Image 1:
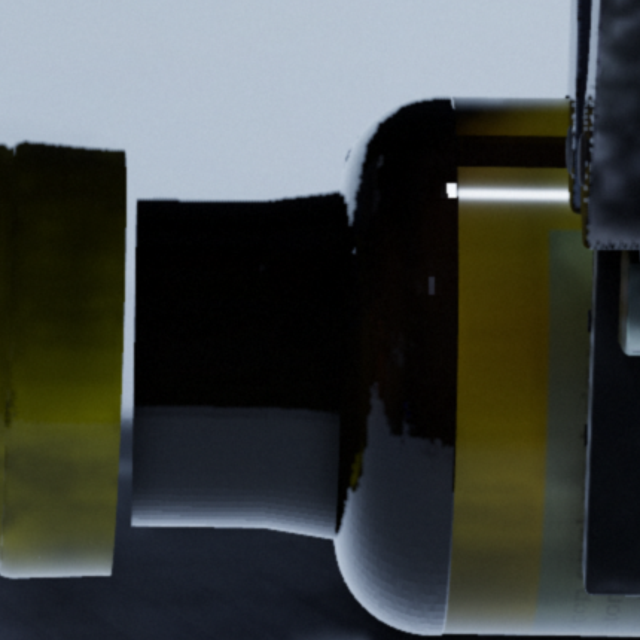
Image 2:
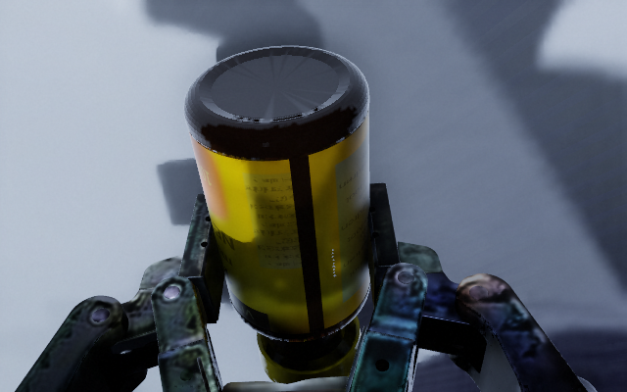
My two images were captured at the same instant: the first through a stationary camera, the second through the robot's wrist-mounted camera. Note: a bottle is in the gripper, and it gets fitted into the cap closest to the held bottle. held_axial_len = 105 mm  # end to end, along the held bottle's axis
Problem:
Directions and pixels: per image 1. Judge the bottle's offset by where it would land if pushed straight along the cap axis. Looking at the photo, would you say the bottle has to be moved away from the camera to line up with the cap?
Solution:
No
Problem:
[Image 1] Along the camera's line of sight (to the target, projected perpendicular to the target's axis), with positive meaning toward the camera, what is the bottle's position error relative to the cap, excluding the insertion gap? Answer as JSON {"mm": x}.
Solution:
{"mm": -0.9}
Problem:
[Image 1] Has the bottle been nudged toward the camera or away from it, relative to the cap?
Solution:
Away from it
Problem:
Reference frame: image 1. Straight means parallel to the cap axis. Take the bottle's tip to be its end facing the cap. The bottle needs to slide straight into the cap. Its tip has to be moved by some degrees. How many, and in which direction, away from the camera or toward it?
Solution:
2 degrees, toward the camera.
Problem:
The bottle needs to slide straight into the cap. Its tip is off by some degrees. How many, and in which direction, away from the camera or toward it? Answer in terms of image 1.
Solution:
2 degrees, away from the camera.
